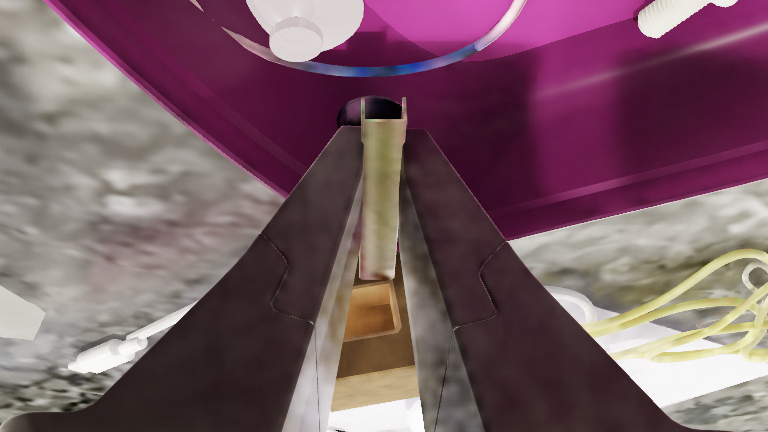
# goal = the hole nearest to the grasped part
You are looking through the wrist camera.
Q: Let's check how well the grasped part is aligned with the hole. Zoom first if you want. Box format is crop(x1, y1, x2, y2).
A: crop(310, 180, 510, 380)
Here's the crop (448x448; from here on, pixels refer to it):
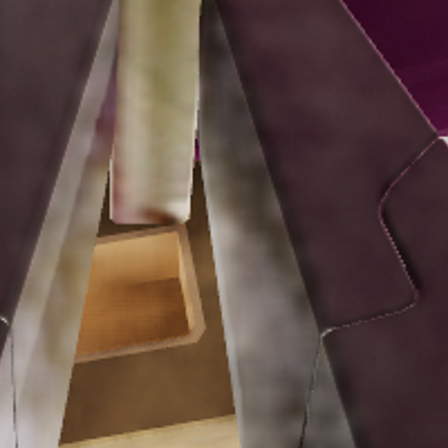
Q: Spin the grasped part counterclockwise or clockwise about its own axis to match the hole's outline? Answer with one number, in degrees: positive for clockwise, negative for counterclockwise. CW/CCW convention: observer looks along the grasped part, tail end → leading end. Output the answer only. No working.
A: -8.8
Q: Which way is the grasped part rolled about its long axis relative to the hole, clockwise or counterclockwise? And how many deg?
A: Clockwise, 8.8°
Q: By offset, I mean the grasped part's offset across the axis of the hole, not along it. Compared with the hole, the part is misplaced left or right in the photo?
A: Right
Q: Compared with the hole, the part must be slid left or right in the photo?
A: Left
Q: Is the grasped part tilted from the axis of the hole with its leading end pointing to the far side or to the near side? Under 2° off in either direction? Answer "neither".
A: Near side
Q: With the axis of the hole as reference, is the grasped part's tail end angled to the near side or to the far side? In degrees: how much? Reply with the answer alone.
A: Far side, 4.5°
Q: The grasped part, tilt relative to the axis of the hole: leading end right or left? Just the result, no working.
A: Left
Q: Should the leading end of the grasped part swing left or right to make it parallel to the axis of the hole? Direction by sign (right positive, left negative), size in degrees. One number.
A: 3.7
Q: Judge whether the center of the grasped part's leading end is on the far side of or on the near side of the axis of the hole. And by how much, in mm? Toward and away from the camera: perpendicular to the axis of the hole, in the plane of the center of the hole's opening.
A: Far side, 5.6 mm
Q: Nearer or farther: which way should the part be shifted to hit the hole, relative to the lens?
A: Nearer
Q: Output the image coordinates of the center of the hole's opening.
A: (120, 293)
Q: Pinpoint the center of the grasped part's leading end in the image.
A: (149, 199)
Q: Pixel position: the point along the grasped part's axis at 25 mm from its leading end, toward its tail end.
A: (156, 37)
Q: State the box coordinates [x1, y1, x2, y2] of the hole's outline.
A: [45, 231, 197, 357]
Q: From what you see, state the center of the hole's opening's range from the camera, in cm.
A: 18.3 cm
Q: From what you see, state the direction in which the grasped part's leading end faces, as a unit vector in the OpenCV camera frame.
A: [-0.03, 0.56, 0.83]
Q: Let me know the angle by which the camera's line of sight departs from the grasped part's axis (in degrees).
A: 30.7°
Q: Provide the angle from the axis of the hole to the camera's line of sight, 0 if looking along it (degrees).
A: 23.3°
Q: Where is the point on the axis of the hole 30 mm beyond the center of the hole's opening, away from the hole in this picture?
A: (102, 142)
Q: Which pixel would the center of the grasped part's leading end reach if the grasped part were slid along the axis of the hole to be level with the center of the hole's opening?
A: (152, 234)
